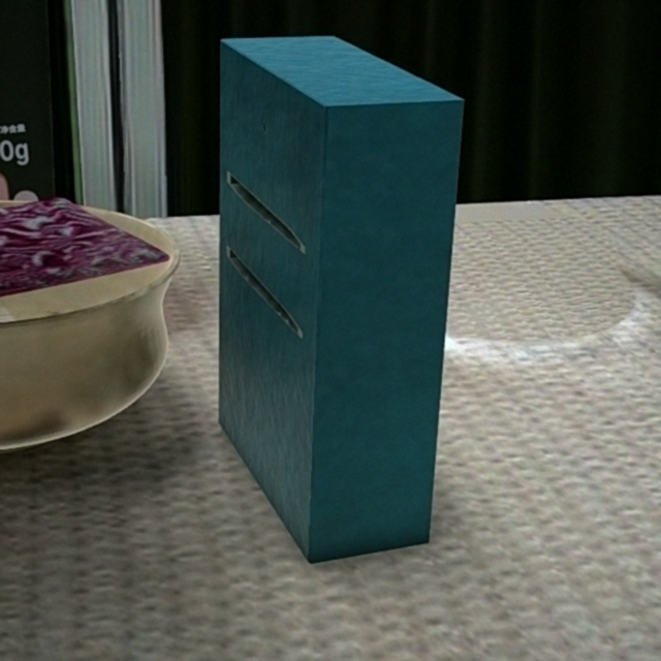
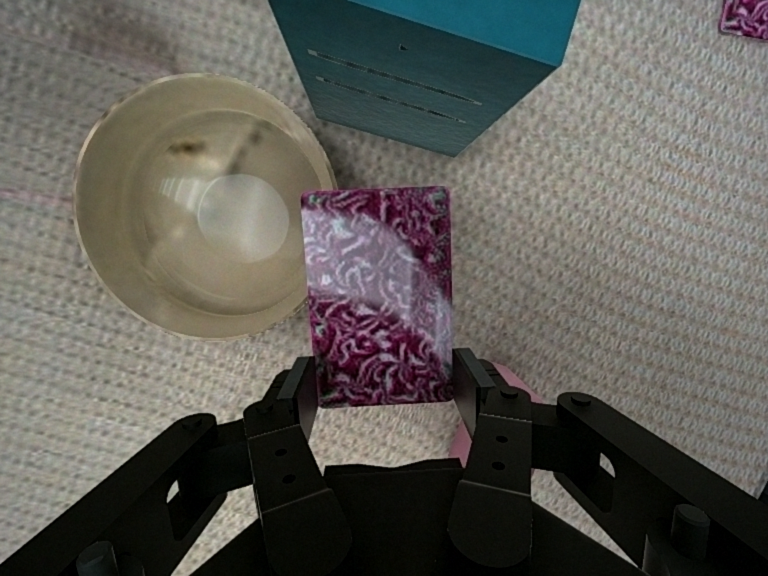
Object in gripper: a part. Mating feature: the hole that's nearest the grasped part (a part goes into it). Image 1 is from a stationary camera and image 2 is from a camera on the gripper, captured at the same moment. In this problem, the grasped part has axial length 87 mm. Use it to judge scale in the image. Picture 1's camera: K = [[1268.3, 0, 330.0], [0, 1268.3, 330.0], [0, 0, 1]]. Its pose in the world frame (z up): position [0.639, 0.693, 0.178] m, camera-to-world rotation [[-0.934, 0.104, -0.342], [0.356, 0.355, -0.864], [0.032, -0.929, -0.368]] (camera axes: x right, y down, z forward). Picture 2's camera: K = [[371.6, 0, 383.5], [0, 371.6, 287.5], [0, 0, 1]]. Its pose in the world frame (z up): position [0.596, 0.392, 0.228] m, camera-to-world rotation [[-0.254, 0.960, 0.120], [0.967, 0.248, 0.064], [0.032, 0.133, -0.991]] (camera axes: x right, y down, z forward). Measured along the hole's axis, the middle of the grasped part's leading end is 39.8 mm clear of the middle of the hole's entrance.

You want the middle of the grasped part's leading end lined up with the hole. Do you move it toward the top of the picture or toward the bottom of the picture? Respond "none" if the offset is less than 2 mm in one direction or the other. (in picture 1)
none
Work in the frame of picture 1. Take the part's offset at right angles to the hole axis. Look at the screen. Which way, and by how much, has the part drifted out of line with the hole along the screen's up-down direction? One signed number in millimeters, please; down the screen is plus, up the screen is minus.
+1.0 mm
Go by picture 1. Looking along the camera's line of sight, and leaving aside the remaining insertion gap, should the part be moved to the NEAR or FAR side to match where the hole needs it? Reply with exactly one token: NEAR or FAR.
FAR
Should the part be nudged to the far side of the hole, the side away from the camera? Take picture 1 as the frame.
Yes
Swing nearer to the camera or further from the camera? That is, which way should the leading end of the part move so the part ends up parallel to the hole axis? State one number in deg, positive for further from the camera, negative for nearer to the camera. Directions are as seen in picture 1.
-17
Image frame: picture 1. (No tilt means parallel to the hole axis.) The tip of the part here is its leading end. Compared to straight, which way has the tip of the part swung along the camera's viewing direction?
Away from the camera
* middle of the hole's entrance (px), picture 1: (262, 211)
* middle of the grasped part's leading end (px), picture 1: (115, 226)
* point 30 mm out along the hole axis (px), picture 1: (151, 219)
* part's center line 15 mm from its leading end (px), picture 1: (60, 236)
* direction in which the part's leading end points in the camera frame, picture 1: [0.78, -0.21, 0.58]
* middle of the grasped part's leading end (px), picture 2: (375, 188)
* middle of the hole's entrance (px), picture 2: (396, 78)
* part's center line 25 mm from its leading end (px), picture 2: (378, 254)
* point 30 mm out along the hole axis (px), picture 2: (376, 160)
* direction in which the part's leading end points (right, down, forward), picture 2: [-0.05, -0.99, -0.14]
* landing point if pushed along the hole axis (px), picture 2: (402, 80)
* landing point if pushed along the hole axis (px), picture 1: (265, 214)
